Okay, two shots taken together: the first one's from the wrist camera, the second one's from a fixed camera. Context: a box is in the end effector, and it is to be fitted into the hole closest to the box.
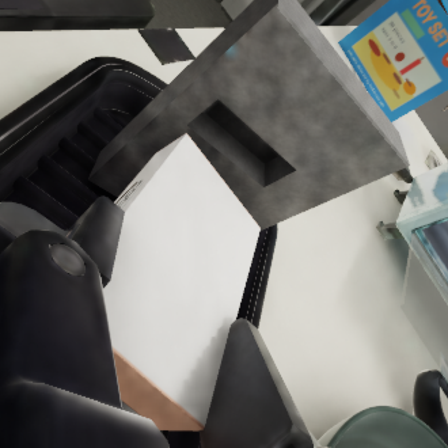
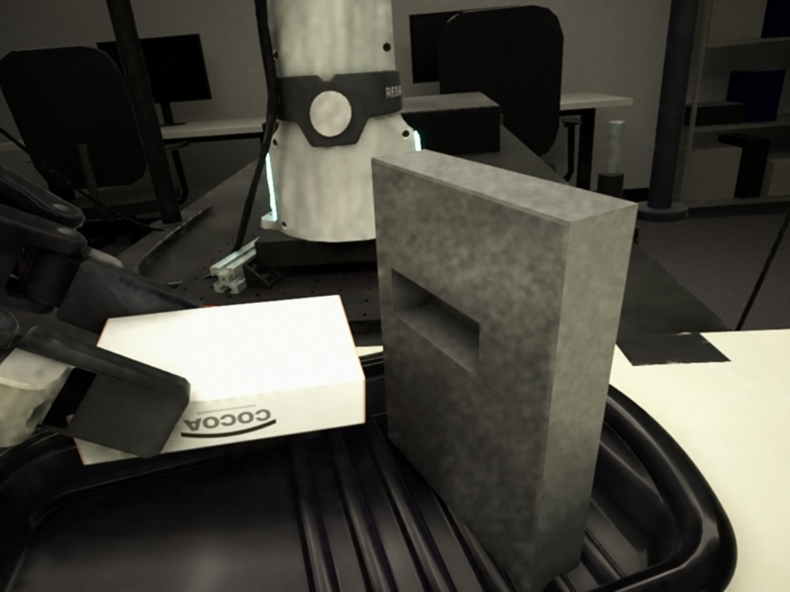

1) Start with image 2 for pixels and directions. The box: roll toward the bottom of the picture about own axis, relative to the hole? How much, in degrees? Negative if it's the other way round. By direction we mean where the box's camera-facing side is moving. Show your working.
Across its leading end, its midline runs from (350, 331) to (351, 373)
Matched to the hole, that would run from (350, 330) to (352, 375)
So it's rolled about 5° toward the bottom of the picture
Answer: 5

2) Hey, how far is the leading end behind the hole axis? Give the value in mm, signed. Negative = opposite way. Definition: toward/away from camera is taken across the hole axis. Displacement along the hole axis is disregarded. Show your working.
Image 2: leading end at (351, 353), hole at (430, 318)
Image 1: leading end at (209, 191), hole at (243, 148)
Let g be the gap along the axis, d the offset away from image 2's camera, and s the offset downward in image 2
s ≈ 2.5 mm
In image 2 it looks 27.0 mm out along the axis: 0.87 g + 0.48 d = 27.0
In image 1 it looks -11.5 mm across the axis (right is positive): -0.98 d - 0.19 s = -11.5
Solving: g = 24.8 mm, d = 11.2 mm
Answer: 11.2

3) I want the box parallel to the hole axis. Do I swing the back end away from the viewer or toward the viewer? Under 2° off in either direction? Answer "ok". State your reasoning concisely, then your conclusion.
If it were straight, the box would be seen about 70° from end-on
It's seen about 83° from end-on
Its back end leans 83 - 70 = 13° away from the viewer, so its leading end points toward the viewer
Answer: Toward

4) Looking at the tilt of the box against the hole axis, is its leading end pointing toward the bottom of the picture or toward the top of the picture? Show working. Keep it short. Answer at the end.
Leading end at (351, 353)
50 mm back along its center line: (181, 373)
If it were straight, that would be at (185, 409)
The difference has a component of 35.6 px toward the top of the picture
At about 3.55 px/mm, that's 35.6 / 3.55 = 10.0 mm
Its back end leans asin(10.0 / 50) = 12° that way, so its leading end points toward the bottom of the picture
Answer: Down

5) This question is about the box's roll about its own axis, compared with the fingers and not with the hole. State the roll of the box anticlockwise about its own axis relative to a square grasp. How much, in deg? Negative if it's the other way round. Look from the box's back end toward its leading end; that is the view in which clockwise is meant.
-6
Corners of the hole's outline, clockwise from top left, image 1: (186, 125), (218, 99), (296, 170), (263, 187)
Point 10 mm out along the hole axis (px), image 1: (242, 165)
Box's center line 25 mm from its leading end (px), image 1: (187, 234)
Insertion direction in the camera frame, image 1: [0.13, -0.78, 0.62]
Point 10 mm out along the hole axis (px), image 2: (403, 327)
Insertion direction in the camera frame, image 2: [0.86, -0.26, 0.44]
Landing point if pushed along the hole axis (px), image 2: (417, 330)
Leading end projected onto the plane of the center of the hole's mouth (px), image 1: (216, 147)
